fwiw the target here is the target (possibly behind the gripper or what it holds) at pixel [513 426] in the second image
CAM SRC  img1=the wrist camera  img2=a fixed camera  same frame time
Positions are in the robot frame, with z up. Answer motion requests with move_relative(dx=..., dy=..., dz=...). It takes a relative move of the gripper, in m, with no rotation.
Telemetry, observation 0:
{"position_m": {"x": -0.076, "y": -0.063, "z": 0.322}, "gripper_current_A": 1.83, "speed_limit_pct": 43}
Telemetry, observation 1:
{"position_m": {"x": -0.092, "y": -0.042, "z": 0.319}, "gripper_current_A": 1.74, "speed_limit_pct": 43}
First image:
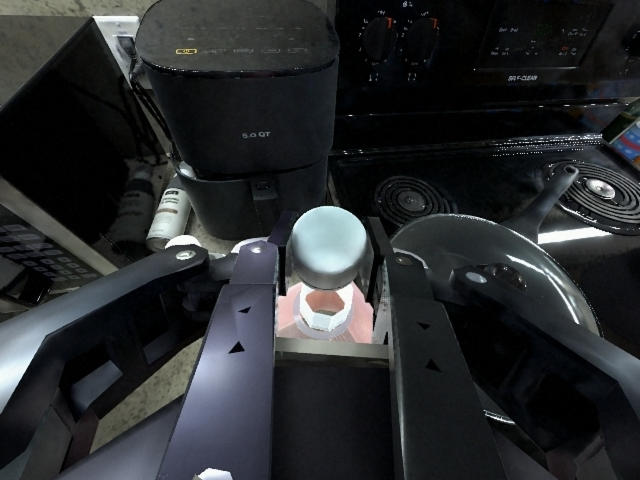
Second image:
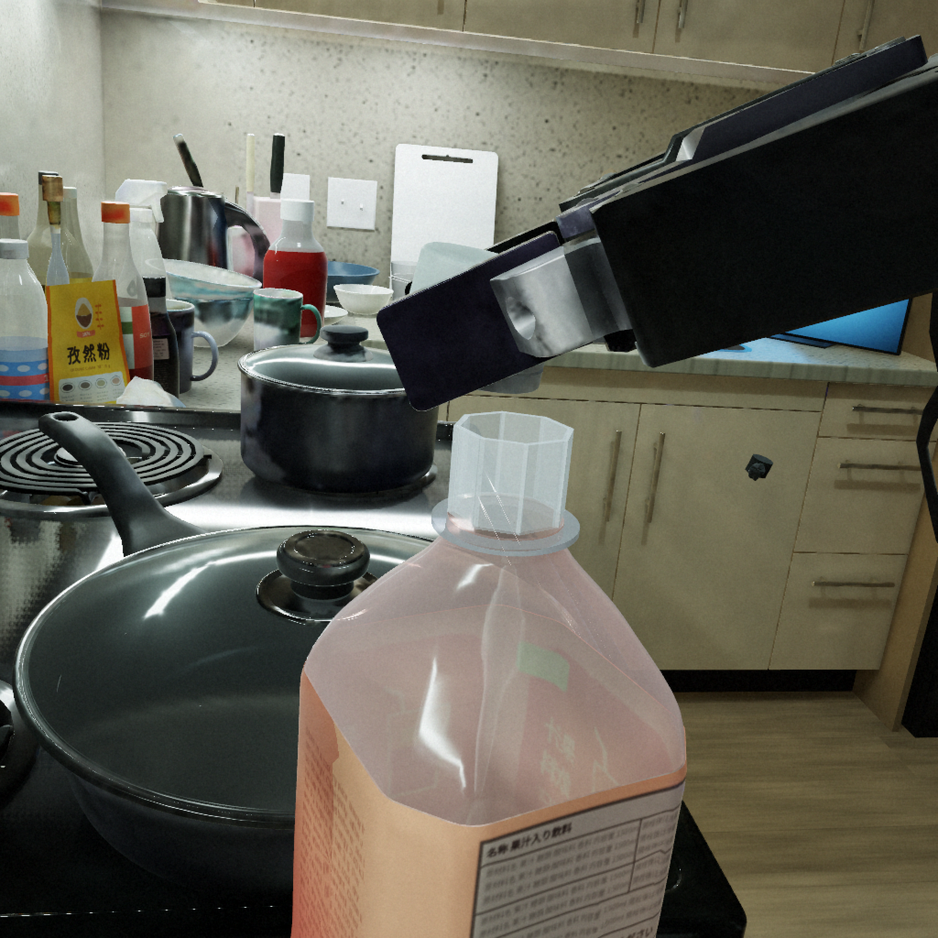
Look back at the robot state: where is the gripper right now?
{"x": -0.092, "y": -0.042, "z": 0.319}

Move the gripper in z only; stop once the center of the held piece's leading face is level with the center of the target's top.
move_relative(dx=0.000, dy=0.000, dz=-0.012)
